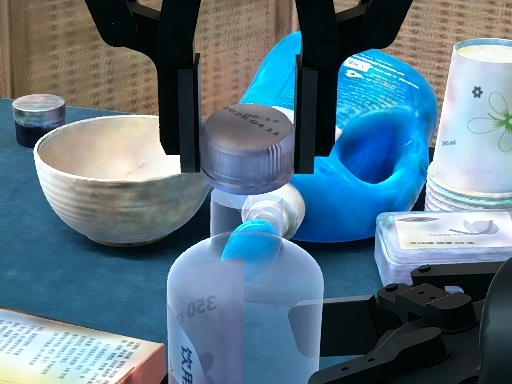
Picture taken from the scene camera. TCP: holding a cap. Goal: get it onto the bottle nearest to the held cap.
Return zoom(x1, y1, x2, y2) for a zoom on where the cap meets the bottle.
zoom(170, 90, 310, 230)
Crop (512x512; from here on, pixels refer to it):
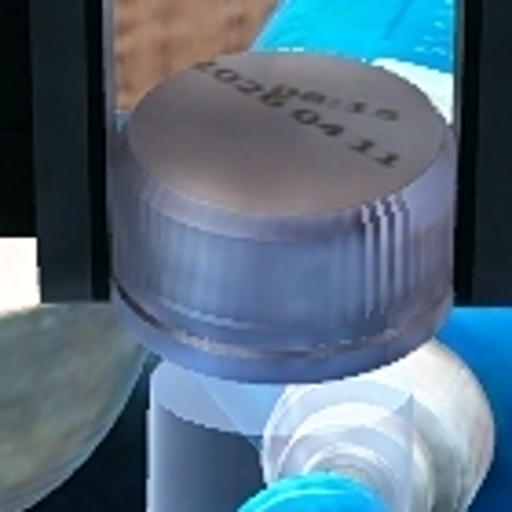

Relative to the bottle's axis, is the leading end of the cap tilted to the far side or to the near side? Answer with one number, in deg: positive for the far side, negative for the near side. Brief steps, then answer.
If it were straight, the cap would be seen about 68° from end-on
It's seen about 56° from end-on
Its tail end leans 68 - 56 = 12° to the near side, so its leading end points to the far side
Final answer: 12

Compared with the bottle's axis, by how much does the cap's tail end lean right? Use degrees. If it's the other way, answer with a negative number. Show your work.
Leading end at [283, 287]
10 mm back along its center line: [283, 199]
If it were straight, that would be at [284, 189]
The difference has a component of 0.4 px left
At about 10.63 px/mm, that's 0.4 / 10.63 = 0.0 mm
Its tail end leans asin(0.0 / 10) = 0° that way
Final answer: 0

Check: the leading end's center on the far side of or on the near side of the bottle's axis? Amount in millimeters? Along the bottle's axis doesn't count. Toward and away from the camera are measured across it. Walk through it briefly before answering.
Leading end at [283, 287], bottle at [281, 382]
Gap along the axis ≈ 7.7 mm
Pushed straight on, it lands at [283, 362]
Its miss has a component of 20.4 px to the far side
Scale that way ≈ 4.15 px/mm
Offset = 20.4 / 4.15 = 4.9 mm
Final answer: far side, 4.9 mm
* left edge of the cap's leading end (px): [110, 287]
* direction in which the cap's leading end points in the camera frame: [0.00, 0.82, 0.57]
